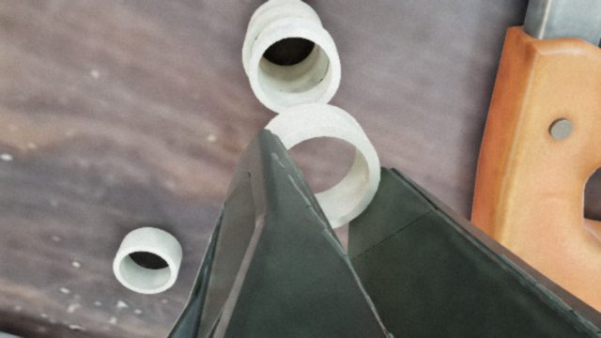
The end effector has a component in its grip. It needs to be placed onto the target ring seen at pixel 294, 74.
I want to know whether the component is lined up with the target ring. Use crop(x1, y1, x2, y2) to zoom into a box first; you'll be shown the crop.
crop(140, 0, 430, 290)
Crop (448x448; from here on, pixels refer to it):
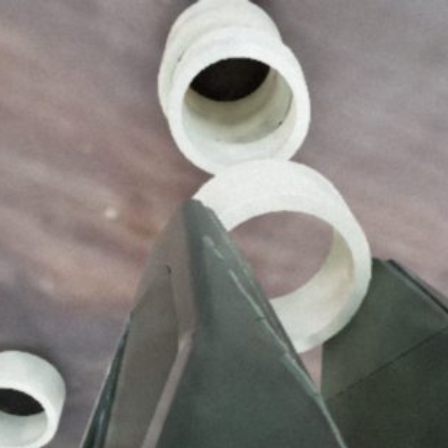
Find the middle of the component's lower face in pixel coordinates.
(263,240)
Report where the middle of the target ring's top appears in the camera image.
(239,114)
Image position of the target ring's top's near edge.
(234,42)
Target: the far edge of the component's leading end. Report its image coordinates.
(268,313)
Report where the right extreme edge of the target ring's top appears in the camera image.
(311,110)
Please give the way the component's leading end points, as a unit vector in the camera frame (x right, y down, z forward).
[-0.15, -0.48, 0.86]
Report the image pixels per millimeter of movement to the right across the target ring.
6.8
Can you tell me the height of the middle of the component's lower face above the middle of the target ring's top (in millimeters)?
28
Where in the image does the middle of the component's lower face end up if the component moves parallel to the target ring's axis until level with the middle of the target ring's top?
(256,150)
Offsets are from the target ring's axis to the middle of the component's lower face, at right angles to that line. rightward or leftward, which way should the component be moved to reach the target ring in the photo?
leftward
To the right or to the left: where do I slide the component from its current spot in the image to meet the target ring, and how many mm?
To the left, 2 mm
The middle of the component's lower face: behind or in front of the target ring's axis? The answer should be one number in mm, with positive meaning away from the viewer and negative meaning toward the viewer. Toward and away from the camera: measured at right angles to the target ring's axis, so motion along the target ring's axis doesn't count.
6
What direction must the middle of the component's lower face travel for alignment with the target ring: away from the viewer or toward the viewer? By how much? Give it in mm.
6 mm toward
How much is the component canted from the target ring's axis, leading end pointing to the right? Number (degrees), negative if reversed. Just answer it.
-8
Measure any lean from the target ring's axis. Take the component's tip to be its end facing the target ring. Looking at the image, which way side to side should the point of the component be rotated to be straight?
Right
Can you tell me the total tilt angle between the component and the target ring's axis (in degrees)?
8
